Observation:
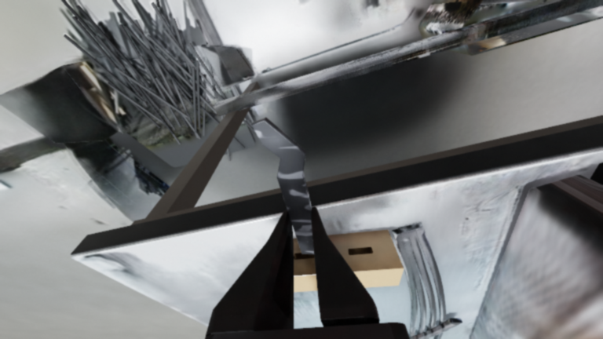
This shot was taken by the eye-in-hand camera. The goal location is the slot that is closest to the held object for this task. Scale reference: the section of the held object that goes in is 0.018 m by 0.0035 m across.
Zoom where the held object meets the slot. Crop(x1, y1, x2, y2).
crop(270, 200, 370, 300)
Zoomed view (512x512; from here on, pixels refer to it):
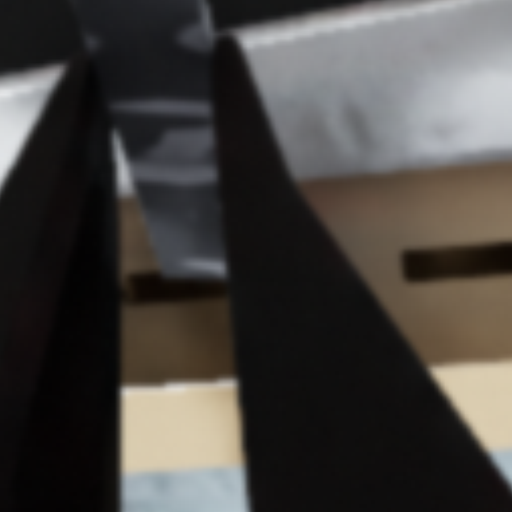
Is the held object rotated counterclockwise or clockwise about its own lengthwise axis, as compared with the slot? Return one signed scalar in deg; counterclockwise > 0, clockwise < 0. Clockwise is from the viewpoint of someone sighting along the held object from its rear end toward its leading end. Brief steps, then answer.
Across its leading end, its midline runs from (163, 269) to (266, 274)
Matched to the slot, that would run from (162, 276) to (266, 266)
So it's rolled about 8° clockwise
=> -8
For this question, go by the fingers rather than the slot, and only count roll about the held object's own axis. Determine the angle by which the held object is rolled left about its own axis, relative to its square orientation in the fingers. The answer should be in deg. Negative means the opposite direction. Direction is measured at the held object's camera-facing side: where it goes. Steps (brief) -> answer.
Across its leading end, its midline runs from (163, 269) to (266, 274)
Square in the fingers, that would run from (162, 276) to (266, 266)
So it's rolled about 9° left
=> 9
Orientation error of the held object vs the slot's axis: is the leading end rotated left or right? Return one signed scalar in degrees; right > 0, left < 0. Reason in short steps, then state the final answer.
Leading end at (214, 271)
50 mm back along its center line: (163, 87)
If it were straight, that would be at (167, 86)
The difference has a component of 4.7 px left
At about 7.03 px/mm, that's 4.7 / 7.03 = 0.7 mm
Its rear end leans asin(0.7 / 50) = 1° that way, so its leading end points right
=> 1
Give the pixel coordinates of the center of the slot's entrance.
(180, 285)
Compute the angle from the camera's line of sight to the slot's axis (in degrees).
30 degrees
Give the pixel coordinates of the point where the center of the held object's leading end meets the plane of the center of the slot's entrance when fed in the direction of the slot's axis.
(214, 274)
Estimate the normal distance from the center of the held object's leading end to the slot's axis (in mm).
6.1 mm
